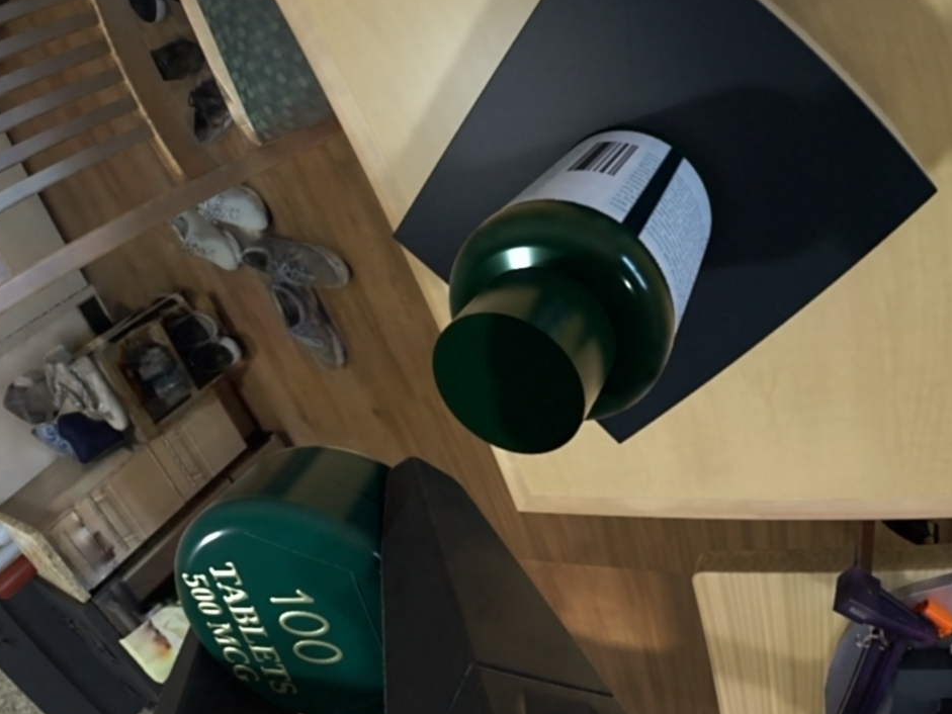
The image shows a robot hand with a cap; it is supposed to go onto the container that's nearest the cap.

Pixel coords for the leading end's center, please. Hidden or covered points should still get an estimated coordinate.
[342, 557]
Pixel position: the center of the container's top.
[505, 387]
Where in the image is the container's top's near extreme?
[547, 333]
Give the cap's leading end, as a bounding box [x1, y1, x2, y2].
[231, 443, 467, 651]
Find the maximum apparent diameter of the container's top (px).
169
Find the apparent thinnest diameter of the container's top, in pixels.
124
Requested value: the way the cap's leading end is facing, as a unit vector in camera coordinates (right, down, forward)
[0.38, -0.38, 0.84]
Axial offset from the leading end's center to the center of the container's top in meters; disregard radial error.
0.0423 m
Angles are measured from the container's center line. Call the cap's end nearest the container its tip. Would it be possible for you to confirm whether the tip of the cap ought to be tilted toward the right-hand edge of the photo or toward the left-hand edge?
It ought to be tilted toward the right-hand edge.
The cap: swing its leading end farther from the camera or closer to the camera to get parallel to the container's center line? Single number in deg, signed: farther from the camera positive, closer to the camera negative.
-21
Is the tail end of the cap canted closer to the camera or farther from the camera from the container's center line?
closer
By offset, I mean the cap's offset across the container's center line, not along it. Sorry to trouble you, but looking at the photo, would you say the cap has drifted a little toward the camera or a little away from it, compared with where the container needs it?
away
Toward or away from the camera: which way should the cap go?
Toward the camera
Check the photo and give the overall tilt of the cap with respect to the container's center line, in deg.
21
